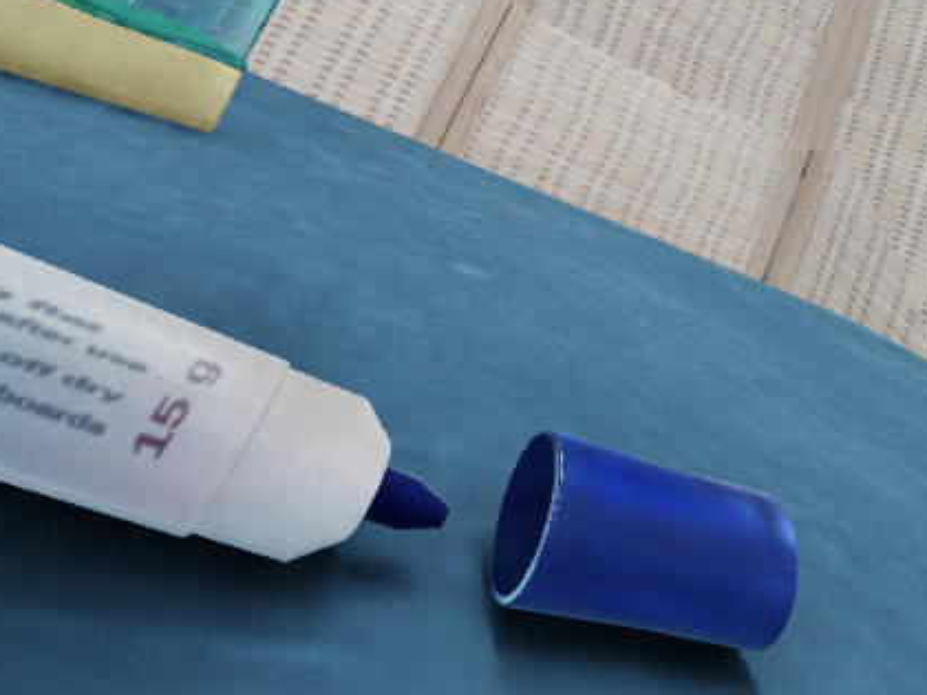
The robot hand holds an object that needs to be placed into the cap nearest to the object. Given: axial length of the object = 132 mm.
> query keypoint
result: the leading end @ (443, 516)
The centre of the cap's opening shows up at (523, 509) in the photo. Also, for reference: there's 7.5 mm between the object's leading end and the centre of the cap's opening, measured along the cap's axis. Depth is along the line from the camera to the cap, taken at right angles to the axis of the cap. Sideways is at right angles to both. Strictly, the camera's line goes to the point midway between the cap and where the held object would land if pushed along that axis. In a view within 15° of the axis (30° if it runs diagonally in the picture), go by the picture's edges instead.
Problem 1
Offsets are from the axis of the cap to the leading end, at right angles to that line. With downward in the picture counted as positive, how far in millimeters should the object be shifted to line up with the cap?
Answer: -2.0 mm
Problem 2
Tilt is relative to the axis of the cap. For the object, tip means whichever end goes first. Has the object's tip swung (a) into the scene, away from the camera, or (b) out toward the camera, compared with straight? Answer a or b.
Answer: a
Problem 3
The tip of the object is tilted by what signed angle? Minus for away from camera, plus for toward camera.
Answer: -3.1°
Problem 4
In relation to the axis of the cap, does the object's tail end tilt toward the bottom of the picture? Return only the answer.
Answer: no
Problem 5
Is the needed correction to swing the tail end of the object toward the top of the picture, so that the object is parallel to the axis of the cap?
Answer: no
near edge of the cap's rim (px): (548, 514)
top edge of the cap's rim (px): (542, 434)
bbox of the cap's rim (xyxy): [492, 434, 555, 595]
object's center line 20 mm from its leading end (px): (242, 444)
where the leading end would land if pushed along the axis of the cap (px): (512, 532)
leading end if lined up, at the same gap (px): (454, 493)
